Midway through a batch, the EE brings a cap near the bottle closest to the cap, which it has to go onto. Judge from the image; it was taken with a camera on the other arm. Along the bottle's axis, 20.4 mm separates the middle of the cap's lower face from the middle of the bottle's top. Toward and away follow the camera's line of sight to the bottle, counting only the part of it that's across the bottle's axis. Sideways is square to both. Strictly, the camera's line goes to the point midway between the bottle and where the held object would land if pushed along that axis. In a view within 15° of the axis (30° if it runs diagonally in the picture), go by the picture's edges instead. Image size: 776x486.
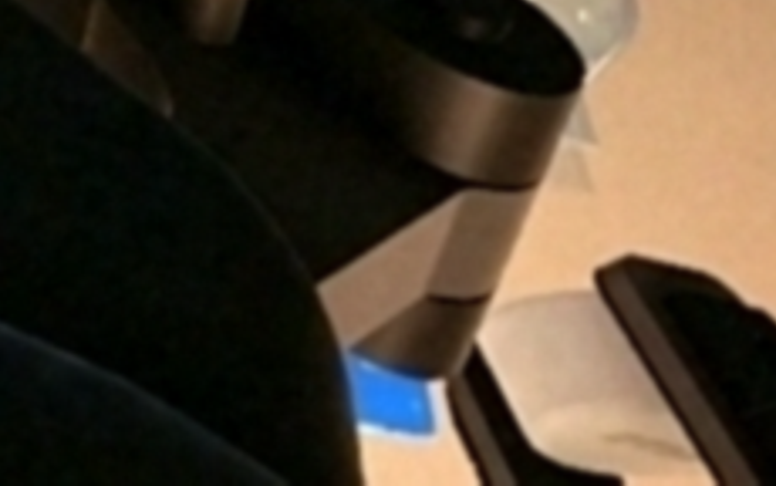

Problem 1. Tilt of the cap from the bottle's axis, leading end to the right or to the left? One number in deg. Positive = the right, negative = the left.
-17
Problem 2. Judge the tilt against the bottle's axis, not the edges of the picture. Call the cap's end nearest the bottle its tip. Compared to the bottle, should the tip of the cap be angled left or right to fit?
Right.
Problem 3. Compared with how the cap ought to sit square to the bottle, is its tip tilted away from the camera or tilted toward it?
Away from the camera
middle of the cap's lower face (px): (585, 324)
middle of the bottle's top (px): (494, 177)
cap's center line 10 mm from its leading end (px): (627, 396)
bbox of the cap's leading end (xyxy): [471, 286, 706, 359]
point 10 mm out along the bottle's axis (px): (511, 240)
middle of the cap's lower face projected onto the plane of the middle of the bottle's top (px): (546, 189)
